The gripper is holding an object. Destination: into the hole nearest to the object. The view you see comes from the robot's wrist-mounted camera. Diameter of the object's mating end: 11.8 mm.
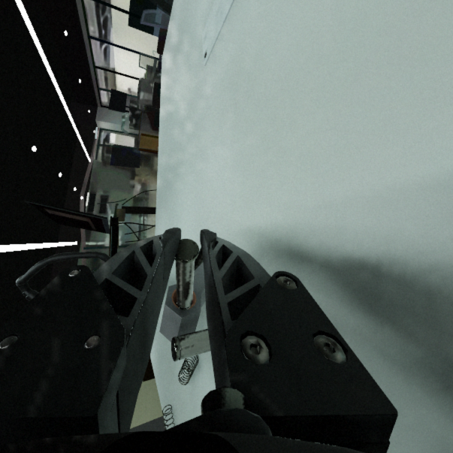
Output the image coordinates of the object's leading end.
(184, 302)
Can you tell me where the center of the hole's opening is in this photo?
(184, 297)
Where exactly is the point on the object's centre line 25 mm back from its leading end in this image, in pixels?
(184, 282)
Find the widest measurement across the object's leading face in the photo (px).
17
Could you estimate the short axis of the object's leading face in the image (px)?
16
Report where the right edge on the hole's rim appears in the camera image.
(194, 300)
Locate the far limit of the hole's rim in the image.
(186, 288)
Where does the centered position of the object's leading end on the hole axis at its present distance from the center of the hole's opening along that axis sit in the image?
(184, 293)
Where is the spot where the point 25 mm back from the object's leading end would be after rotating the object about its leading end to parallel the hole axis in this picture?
(190, 276)
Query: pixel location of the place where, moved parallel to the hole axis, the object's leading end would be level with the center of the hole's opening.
(183, 305)
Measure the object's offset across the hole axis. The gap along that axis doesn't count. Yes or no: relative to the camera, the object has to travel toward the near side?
No
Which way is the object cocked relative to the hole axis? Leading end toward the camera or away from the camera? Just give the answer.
away
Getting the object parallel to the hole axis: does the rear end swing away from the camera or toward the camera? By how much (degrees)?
12° away
